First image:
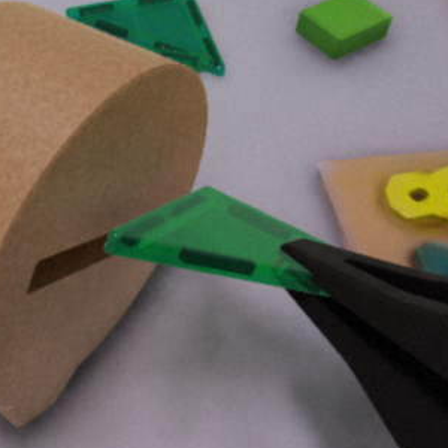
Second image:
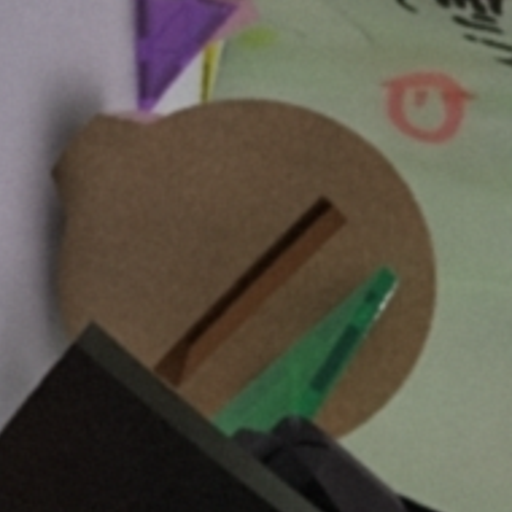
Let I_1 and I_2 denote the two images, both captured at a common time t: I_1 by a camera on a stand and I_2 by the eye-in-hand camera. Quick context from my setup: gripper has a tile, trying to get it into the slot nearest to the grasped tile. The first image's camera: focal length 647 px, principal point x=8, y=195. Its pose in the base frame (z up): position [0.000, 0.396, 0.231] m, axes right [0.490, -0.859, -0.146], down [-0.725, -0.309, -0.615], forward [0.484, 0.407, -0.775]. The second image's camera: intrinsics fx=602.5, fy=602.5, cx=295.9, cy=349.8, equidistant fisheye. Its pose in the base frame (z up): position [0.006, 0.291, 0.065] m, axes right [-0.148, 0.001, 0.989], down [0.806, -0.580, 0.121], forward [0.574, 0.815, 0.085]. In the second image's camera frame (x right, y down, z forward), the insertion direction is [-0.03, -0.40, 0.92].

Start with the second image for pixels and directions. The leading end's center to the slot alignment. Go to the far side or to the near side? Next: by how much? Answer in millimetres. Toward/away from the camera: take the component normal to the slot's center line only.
Near side, 11.8 mm
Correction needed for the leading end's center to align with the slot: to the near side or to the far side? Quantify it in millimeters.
Near side, 11.8 mm
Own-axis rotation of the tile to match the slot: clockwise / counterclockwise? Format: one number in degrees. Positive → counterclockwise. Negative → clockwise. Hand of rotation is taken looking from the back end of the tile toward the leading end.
1
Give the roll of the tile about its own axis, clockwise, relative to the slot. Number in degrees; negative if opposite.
1
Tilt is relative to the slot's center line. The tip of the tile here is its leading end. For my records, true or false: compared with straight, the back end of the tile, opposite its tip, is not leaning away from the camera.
False
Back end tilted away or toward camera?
away
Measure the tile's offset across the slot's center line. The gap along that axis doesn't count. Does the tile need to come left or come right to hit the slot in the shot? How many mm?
Left, 16.4 mm
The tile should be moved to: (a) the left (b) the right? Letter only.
a
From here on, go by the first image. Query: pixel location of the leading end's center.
x=161, y=212
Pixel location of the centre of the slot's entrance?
x=104, y=247
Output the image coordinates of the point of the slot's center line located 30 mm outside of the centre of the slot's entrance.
x=190, y=299
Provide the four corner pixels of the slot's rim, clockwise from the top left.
x=37, y=261, x=164, y=211, x=153, y=237, x=25, y=295
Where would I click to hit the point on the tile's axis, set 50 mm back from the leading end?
x=338, y=304
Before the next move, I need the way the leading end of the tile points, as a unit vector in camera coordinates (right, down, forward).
[-0.77, -0.45, 0.46]
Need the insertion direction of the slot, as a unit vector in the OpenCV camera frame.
[-0.74, -0.45, 0.50]
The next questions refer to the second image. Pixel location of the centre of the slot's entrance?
x=244, y=297
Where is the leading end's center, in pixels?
x=298, y=352
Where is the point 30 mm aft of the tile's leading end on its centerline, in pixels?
x=298, y=405
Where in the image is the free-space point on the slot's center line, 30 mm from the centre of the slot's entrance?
x=238, y=334
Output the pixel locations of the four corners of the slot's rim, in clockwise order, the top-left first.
x=322, y=194, x=348, y=220, x=176, y=390, x=151, y=369
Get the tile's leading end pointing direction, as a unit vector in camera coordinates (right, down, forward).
[0.01, -0.43, 0.90]
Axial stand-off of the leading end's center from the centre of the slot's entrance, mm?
13.1 mm
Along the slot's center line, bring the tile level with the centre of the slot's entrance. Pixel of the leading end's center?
x=297, y=335
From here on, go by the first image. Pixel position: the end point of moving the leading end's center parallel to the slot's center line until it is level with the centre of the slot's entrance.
x=123, y=191
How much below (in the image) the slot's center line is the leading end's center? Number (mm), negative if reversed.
-17.3
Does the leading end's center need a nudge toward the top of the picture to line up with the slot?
No
